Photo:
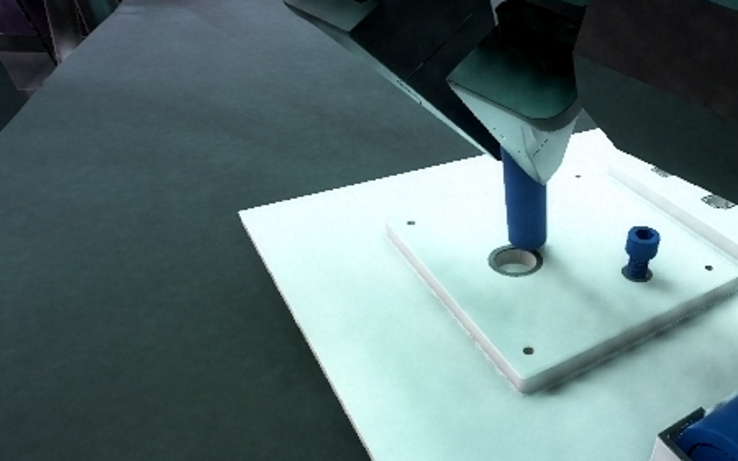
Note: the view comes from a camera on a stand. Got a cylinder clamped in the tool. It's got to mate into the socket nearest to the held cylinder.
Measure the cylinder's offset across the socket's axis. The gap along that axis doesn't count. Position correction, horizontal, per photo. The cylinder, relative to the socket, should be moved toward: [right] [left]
Left

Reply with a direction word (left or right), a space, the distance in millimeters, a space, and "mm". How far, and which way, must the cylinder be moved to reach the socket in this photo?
left 4.6 mm

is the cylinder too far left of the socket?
no

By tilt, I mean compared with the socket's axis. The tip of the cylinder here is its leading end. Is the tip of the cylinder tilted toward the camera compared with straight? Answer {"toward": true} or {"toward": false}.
{"toward": false}

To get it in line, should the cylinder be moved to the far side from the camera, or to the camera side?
To the camera side, 9.9 mm.

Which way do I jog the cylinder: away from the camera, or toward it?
toward

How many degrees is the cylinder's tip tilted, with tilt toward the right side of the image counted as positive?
3.3°

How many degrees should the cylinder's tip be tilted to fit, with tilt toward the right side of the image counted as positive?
-3.3°

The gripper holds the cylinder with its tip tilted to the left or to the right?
The tip is tilted to the right.
